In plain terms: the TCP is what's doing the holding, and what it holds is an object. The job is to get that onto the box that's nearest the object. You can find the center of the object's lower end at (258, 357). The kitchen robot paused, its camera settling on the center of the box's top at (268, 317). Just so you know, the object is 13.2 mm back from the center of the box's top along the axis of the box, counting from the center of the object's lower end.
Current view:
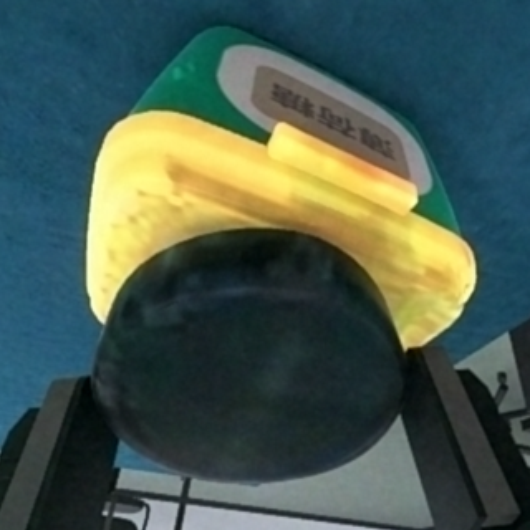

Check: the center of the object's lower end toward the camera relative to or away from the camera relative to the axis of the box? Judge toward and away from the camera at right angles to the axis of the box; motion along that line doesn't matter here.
Toward
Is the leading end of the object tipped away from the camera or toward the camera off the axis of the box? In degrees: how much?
Away, 15.4°
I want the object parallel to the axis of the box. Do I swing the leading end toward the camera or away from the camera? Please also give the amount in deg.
Toward, 15.4°
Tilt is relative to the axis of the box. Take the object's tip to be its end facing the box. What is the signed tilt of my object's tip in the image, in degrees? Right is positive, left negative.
-7.0°
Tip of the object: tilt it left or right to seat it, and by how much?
Right by 7.0°
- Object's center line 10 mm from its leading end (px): (259, 391)
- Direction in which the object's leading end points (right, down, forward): [-0.10, -0.68, 0.73]
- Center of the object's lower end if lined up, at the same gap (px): (262, 363)
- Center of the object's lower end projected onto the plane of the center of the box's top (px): (264, 310)
